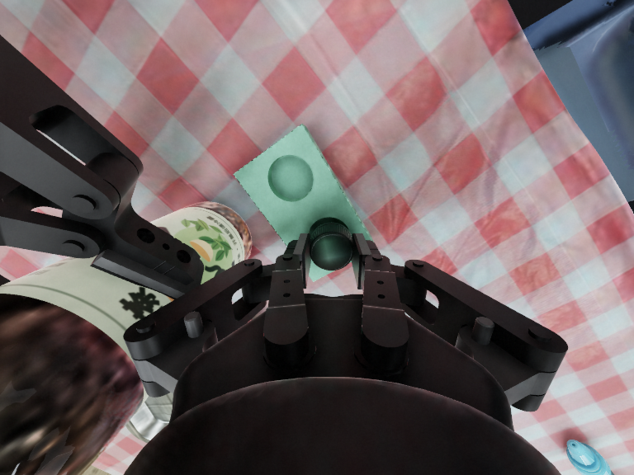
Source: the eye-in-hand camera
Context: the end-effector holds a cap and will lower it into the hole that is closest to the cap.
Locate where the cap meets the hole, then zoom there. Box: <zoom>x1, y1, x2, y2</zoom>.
<zoom>280, 190, 380, 290</zoom>
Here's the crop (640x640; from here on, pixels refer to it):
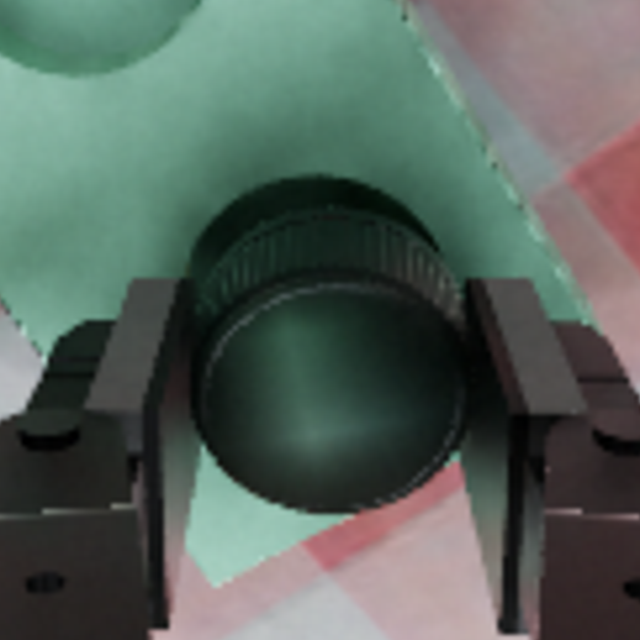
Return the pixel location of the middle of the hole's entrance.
[315, 302]
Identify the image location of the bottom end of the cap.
[330, 328]
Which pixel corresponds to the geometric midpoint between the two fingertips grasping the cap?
[329, 383]
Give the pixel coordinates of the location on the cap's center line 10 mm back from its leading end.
[330, 369]
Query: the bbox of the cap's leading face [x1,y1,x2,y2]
[199, 206, 463, 440]
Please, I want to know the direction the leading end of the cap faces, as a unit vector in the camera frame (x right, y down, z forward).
[0.05, -0.43, 0.90]
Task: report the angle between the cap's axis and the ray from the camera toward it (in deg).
26.3
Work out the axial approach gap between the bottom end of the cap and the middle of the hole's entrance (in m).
0.003
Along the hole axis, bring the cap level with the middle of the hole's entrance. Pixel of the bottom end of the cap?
[329, 317]
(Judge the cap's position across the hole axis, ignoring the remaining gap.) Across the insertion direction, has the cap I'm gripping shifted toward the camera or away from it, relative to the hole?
It has shifted away from the camera.
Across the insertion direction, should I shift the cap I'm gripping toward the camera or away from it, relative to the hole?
I should shift it toward the camera.
